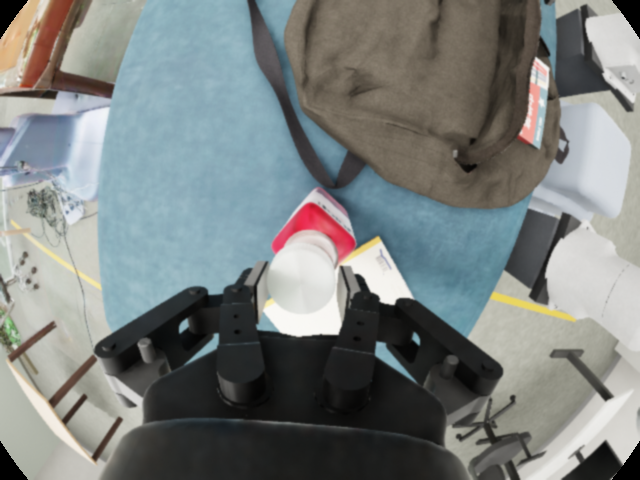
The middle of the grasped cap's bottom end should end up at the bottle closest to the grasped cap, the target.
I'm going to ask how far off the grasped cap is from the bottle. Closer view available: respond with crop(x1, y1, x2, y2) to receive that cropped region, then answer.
crop(250, 220, 370, 340)
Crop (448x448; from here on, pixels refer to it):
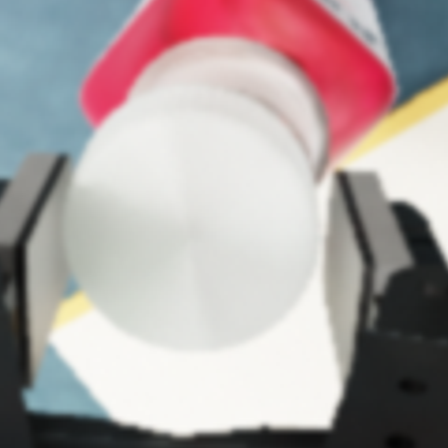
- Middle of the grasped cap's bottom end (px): [195, 200]
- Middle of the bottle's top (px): [216, 180]
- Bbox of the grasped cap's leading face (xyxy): [77, 82, 314, 309]
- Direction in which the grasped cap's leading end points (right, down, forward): [-0.03, -0.20, 0.98]
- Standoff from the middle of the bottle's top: 4.8 mm

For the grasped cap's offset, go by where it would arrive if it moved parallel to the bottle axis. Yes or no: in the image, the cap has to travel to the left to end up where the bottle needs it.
No

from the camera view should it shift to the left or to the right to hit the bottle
to the right

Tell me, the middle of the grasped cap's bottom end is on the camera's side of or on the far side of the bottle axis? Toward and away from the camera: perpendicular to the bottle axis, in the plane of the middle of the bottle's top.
Far side

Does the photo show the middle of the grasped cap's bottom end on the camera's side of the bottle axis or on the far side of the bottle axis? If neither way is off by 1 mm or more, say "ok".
Far side

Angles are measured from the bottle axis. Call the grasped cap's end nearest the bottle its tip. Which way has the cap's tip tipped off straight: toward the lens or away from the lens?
Away from the lens, by 6°.

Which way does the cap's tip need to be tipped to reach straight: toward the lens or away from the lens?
Toward the lens, by 6°.

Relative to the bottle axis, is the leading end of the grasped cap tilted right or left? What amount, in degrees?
Left, 2 degrees
